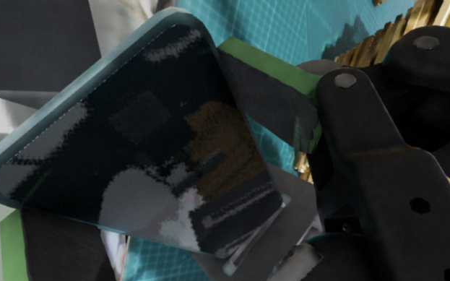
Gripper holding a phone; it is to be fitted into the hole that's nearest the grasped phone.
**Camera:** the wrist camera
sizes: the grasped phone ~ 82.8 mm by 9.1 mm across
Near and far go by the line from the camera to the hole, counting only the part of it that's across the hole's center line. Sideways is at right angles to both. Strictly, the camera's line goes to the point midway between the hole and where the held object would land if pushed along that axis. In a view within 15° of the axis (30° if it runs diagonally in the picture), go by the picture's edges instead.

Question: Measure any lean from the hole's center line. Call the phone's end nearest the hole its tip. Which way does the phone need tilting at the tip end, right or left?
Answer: Left
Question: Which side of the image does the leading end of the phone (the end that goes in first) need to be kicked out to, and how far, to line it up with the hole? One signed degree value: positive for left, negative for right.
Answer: 8°
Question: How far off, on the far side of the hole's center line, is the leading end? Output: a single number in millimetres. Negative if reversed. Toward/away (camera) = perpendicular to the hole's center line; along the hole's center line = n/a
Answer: 2.6
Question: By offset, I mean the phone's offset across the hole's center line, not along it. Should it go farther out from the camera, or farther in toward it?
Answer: Farther in toward the camera, 2.6 mm.
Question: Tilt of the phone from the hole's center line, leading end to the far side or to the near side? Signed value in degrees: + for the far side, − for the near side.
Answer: 4
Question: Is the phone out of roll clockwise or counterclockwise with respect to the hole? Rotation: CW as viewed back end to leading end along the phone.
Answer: clockwise
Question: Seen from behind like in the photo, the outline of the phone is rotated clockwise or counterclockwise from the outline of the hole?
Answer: clockwise
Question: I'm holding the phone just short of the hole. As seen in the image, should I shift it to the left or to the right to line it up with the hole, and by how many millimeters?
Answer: To the right, 3.9 mm
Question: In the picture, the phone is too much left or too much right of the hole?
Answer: Too much left
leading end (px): (253, 228)
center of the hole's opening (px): (259, 230)
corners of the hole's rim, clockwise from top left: (278, 199), (286, 204), (235, 268), (228, 260)
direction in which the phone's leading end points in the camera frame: [0.39, 0.49, 0.78]
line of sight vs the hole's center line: 22°
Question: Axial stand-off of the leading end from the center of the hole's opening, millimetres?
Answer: Hard to tell from this far: about 0 to 14 mm. A closer look would settle it.
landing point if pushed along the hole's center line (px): (254, 230)
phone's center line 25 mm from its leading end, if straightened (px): (248, 218)
